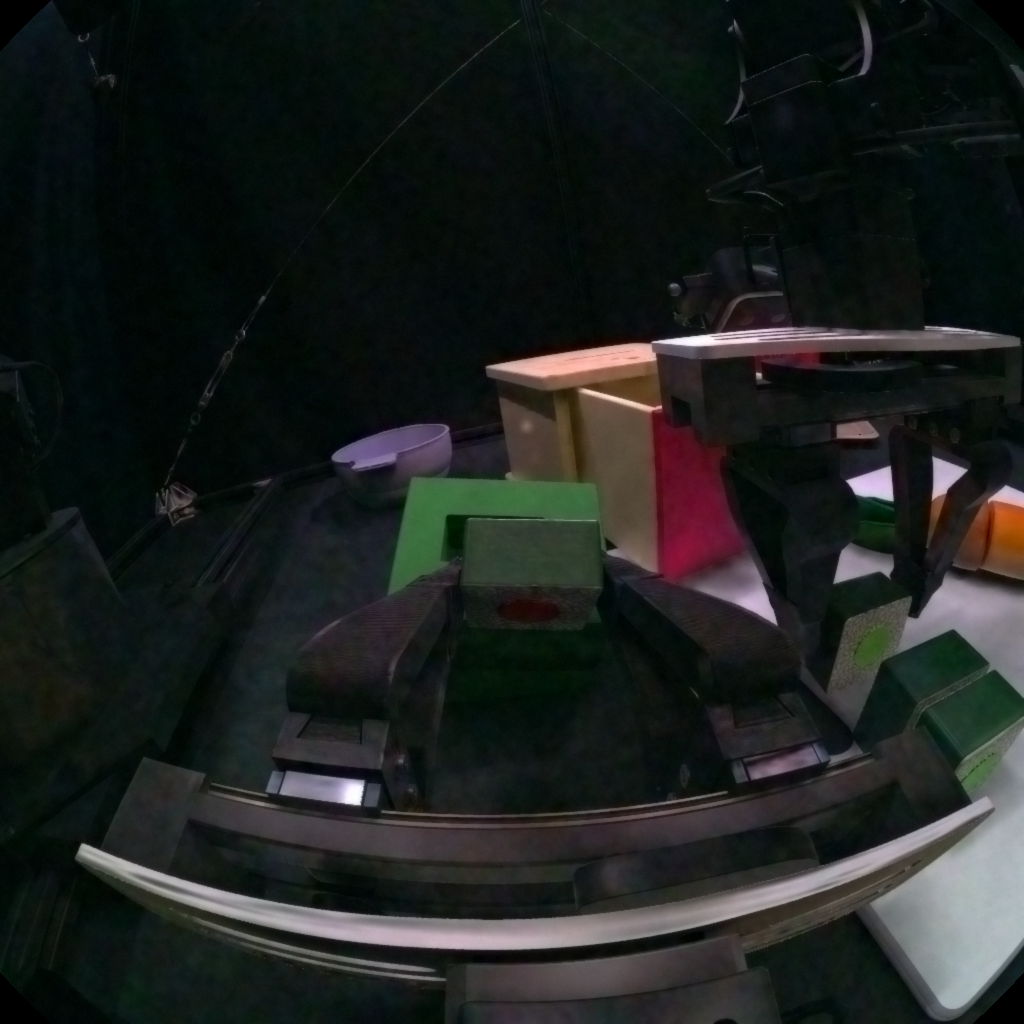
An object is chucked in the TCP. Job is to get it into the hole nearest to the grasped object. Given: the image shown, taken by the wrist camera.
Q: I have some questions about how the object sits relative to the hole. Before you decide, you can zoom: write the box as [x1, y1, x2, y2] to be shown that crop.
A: [310, 440, 680, 810]
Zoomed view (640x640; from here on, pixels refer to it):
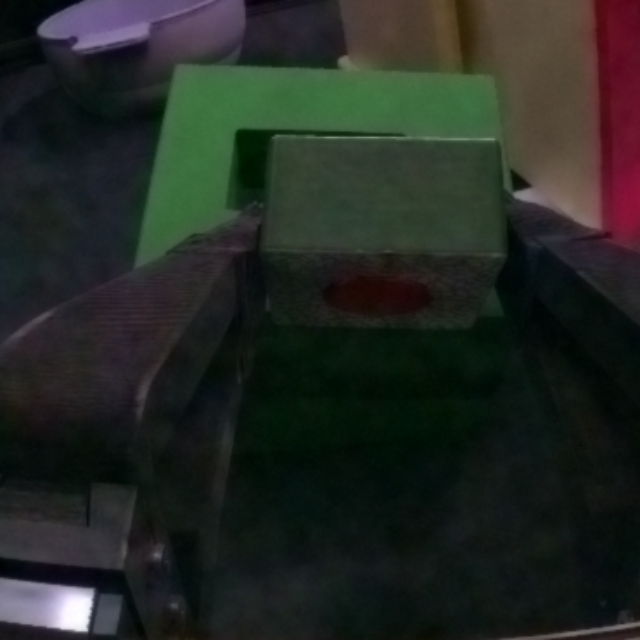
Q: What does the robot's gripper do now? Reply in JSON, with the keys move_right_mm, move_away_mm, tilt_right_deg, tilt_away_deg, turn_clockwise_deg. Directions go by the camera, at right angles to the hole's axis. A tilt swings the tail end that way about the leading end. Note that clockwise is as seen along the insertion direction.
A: {"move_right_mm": -12.0, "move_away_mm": 26.9, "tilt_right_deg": 1, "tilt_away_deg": 11, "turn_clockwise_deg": 0}
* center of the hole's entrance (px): [320, 171]
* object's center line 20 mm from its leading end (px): [377, 235]
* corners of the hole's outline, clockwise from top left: [235, 127], [408, 133], [412, 218], [224, 211]
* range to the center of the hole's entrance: 17.6 cm
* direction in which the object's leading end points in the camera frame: [-0.01, 0.51, 0.86]
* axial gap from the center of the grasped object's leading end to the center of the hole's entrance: 3.0 mm
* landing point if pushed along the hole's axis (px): [372, 283]
